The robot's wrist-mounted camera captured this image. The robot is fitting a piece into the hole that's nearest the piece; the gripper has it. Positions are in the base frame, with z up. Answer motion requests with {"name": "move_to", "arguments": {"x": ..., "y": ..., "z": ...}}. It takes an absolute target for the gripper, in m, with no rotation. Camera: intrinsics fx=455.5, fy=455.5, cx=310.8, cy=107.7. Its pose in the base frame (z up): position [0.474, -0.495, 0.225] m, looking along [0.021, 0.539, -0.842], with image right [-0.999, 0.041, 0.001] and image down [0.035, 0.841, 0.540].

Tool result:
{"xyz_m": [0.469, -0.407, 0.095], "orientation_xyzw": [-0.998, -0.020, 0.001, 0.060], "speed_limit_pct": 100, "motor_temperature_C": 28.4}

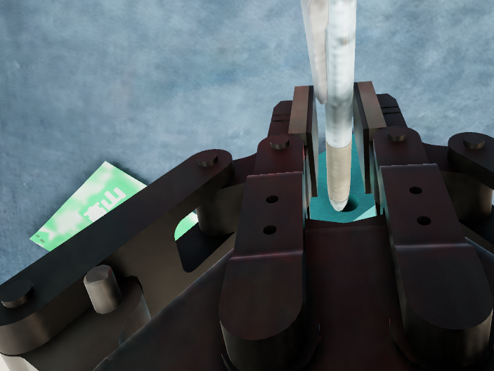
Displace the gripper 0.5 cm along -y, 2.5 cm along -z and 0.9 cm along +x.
{"name": "move_to", "arguments": {"x": 0.478, "y": -0.412, "z": 0.070}}

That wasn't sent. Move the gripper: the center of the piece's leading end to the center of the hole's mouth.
{"name": "move_to", "arguments": {"x": 0.465, "y": -0.405, "z": 0.090}}

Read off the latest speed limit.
100%
